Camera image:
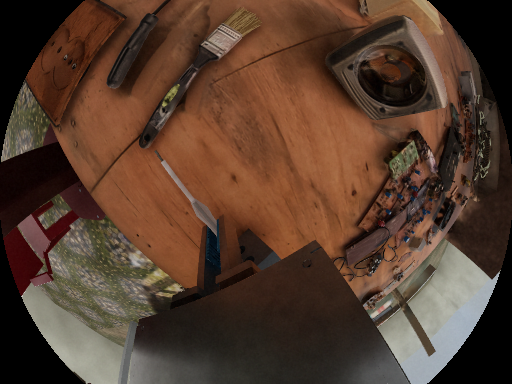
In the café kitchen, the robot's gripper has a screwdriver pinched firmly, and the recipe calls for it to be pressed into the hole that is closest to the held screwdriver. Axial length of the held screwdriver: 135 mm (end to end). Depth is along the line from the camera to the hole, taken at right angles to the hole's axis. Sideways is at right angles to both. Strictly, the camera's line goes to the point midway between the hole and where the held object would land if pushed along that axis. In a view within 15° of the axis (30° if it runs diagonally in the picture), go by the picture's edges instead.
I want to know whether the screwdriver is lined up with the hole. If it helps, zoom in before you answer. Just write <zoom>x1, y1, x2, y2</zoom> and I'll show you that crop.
<zoom>170, 210, 270, 310</zoom>
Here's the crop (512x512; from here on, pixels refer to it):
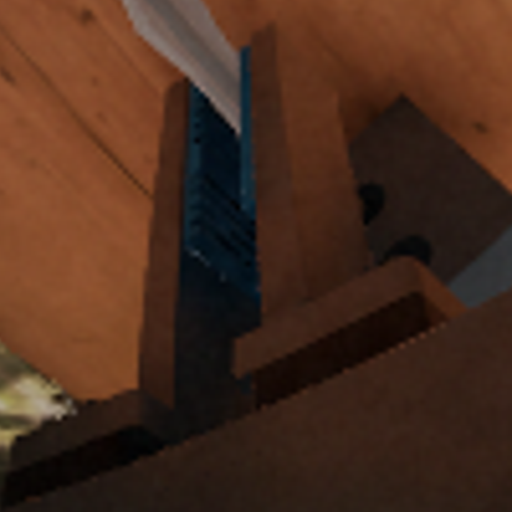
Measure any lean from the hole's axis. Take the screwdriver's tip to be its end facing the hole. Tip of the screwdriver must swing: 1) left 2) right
2
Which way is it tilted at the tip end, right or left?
left
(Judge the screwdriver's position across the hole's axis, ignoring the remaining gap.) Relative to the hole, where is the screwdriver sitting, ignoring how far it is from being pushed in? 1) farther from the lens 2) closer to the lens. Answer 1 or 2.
2
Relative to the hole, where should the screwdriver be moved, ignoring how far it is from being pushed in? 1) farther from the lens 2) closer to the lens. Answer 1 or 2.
1
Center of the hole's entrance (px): (361, 206)
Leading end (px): (349, 215)
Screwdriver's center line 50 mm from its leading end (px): (205, 56)
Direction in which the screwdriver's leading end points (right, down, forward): [0.51, 0.77, 0.39]
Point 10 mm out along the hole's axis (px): (335, 180)
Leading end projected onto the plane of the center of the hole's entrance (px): (356, 222)
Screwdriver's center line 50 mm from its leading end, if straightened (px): (198, 64)
